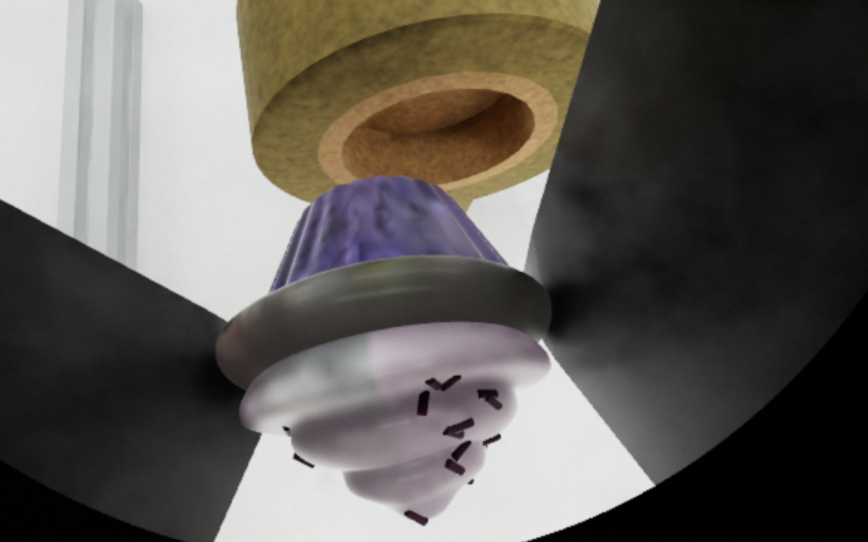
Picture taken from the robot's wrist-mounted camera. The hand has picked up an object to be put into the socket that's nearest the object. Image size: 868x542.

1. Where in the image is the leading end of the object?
[377, 218]
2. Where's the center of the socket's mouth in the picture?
[438, 146]
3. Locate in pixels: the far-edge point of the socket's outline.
[439, 184]
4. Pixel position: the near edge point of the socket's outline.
[436, 91]
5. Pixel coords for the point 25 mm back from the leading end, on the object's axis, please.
[398, 344]
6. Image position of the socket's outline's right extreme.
[534, 129]
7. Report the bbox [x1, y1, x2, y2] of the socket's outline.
[340, 88, 535, 188]
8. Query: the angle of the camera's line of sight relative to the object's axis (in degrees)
59°
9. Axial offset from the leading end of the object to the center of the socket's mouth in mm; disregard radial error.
18.9 mm
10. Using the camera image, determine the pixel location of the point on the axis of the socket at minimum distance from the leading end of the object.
[453, 227]
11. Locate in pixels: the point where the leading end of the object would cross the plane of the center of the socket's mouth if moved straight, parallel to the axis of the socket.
[362, 127]
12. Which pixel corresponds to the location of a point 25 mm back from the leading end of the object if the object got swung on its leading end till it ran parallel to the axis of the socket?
[399, 349]
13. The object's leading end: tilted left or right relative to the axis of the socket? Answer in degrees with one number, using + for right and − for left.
-1
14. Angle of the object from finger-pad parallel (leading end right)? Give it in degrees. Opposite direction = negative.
+3
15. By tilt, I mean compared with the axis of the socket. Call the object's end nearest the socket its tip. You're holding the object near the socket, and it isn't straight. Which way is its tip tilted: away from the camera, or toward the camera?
away
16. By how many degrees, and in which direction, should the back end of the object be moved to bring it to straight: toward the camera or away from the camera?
11°, away from the camera
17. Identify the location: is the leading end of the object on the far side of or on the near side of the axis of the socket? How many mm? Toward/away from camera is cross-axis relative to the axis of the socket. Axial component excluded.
Near side, 13.8 mm
